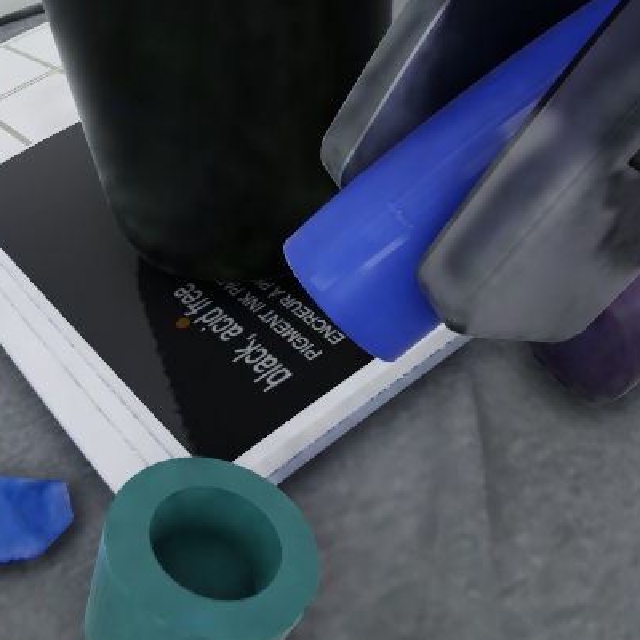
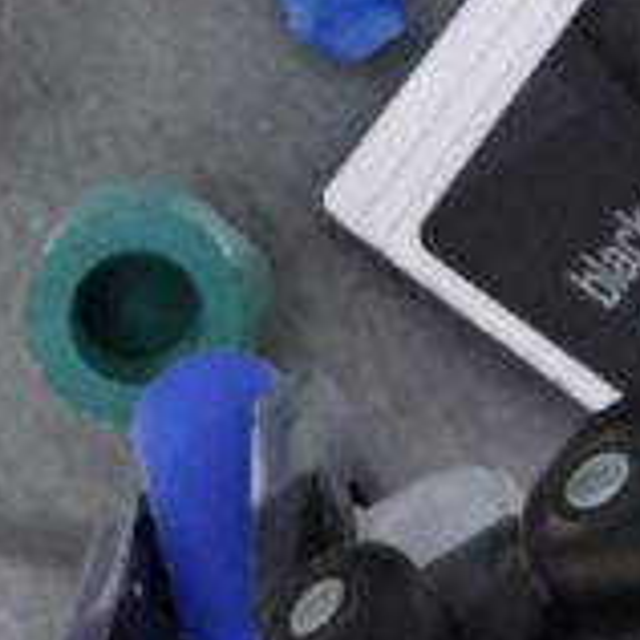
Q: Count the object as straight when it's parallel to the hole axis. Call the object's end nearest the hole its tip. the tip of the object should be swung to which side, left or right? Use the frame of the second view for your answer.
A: right

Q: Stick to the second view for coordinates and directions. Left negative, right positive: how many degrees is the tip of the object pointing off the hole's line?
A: -9°

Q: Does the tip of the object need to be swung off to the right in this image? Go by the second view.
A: Yes.

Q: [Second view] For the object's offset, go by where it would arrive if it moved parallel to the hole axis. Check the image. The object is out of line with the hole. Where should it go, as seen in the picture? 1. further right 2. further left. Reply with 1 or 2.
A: 2

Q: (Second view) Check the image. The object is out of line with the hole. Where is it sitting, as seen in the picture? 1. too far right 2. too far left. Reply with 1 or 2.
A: 1

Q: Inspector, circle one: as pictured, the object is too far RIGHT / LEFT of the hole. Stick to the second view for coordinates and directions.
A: Right

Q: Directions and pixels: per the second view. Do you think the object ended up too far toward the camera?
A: No

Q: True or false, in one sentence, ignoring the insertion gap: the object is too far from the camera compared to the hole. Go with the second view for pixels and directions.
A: True, it is too far from the camera.

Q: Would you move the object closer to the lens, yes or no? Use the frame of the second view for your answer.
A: Yes

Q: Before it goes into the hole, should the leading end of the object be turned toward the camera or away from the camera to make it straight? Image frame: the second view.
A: away

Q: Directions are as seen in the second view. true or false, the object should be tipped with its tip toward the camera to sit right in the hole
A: false

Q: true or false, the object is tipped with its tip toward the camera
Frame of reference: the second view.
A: true
